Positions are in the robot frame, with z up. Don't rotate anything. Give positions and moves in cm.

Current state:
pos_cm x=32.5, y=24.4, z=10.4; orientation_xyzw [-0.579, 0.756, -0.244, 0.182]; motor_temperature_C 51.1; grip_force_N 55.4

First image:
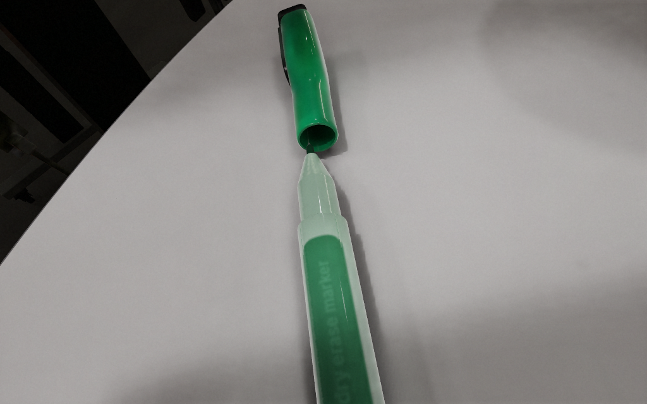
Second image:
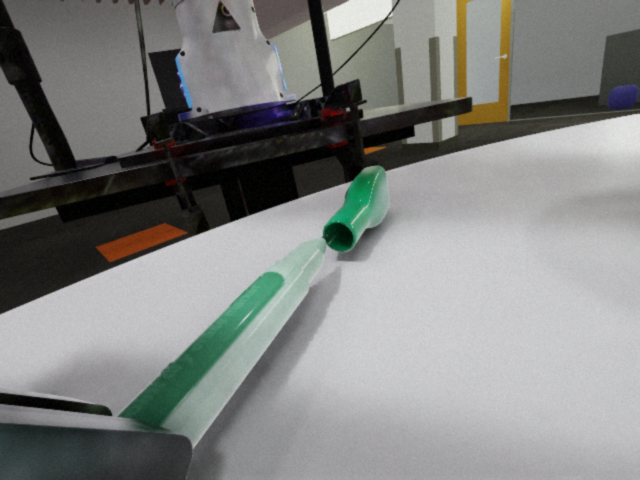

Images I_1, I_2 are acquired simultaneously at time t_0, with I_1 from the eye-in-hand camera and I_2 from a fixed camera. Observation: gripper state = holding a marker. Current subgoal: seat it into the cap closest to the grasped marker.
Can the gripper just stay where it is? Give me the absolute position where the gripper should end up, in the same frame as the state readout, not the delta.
x=32.5, y=24.4, z=10.4
